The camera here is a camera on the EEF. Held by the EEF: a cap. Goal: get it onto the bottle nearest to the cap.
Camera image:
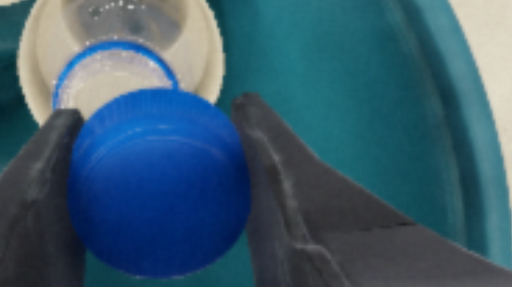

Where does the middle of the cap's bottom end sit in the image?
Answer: (158, 167)
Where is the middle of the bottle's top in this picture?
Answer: (115, 120)
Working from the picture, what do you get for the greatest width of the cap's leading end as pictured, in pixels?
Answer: 174
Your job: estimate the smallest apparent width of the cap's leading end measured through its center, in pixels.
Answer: 155
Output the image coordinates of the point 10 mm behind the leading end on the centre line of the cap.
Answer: (159, 196)
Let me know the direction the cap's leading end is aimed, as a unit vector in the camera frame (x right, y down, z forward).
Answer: [-0.02, -0.34, 0.94]
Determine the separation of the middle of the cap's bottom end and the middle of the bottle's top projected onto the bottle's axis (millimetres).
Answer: 35.8
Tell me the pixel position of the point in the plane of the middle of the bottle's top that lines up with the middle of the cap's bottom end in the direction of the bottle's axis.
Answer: (153, 111)
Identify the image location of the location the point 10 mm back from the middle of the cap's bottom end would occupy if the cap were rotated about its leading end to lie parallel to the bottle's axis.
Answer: (159, 188)
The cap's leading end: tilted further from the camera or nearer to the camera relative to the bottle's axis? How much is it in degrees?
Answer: 8° nearer
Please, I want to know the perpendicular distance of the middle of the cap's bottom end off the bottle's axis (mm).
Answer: 8.6
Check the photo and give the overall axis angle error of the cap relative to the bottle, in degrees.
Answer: 8
